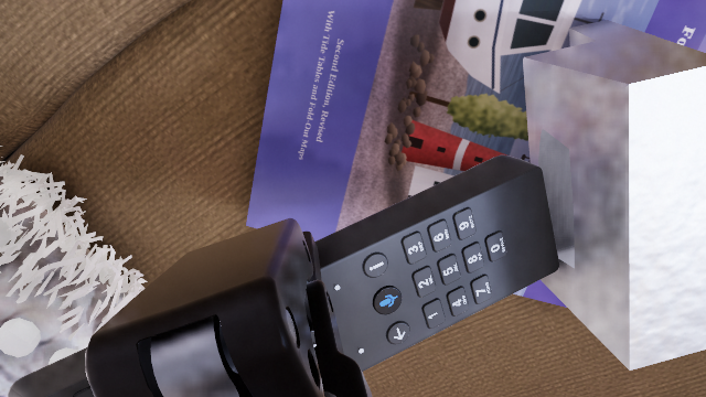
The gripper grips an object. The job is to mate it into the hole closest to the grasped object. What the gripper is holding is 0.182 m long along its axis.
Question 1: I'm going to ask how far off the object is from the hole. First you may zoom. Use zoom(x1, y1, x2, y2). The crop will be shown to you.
zoom(210, 7, 600, 397)
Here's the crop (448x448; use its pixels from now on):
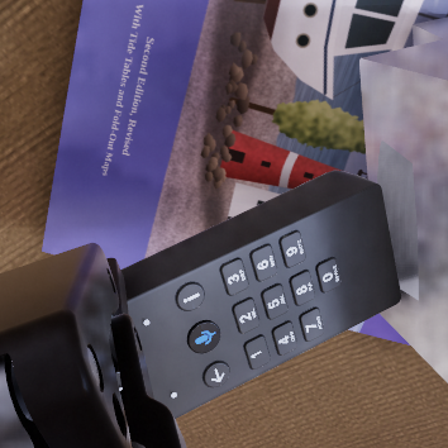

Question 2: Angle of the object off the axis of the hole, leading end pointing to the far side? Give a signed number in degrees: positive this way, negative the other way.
7

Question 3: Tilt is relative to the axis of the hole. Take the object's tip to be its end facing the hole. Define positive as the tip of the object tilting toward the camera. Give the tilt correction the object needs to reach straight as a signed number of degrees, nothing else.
7

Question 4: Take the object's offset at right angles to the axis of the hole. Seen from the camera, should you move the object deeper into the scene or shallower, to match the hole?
Shallower

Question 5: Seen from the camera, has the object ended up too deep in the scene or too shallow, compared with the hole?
Too deep

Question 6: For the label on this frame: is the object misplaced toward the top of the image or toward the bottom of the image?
Bottom

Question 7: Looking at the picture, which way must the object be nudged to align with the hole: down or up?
Up

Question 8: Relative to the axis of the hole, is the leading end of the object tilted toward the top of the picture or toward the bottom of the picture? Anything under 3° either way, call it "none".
up
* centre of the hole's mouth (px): (396, 221)
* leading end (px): (372, 232)
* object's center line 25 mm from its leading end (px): (307, 264)
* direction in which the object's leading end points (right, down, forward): [0.89, -0.40, 0.22]
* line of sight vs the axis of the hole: 66°
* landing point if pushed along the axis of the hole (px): (382, 229)
